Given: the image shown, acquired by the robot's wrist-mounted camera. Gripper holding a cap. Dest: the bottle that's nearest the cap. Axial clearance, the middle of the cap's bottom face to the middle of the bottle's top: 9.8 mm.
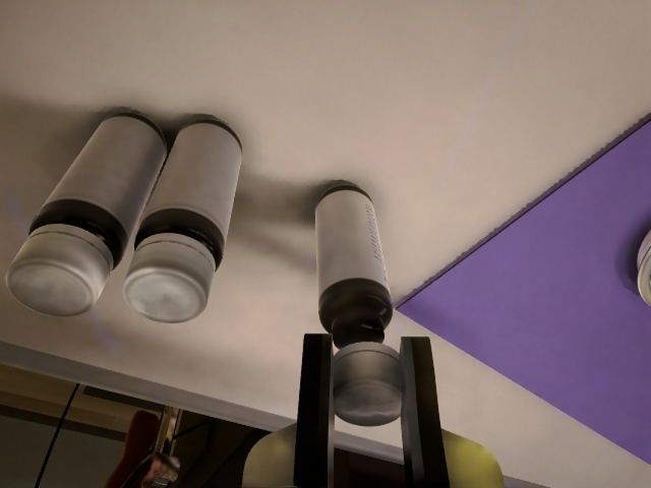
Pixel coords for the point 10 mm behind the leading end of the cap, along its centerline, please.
x=368, y=394
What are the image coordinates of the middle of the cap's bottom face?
x=367, y=365
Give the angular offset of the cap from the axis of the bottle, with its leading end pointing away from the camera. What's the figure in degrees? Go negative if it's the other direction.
+5
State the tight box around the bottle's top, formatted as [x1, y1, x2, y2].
[332, 321, 384, 353]
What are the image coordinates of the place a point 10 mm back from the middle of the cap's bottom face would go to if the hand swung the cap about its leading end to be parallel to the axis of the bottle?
x=371, y=396
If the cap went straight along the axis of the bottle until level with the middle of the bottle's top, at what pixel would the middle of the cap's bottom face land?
x=363, y=339
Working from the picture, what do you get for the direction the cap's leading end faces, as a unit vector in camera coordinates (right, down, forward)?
[0.05, -0.59, 0.81]
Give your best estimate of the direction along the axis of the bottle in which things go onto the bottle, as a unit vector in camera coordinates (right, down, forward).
[-0.04, -0.65, 0.76]
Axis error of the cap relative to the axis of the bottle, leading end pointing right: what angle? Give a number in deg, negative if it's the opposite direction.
+4
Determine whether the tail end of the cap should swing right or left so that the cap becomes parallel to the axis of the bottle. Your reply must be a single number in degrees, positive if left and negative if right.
-4
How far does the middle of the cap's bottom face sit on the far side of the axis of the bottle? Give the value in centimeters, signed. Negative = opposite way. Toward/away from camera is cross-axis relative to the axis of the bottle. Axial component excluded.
+0.07
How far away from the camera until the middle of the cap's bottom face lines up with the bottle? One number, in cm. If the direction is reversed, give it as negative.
-0.07
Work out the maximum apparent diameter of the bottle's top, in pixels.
52 px
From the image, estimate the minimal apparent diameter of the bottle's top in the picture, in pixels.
33 px
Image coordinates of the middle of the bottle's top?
x=358, y=338
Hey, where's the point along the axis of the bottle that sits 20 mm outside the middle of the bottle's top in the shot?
x=365, y=396
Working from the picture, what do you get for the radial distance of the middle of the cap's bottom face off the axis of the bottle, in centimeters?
0.17 cm
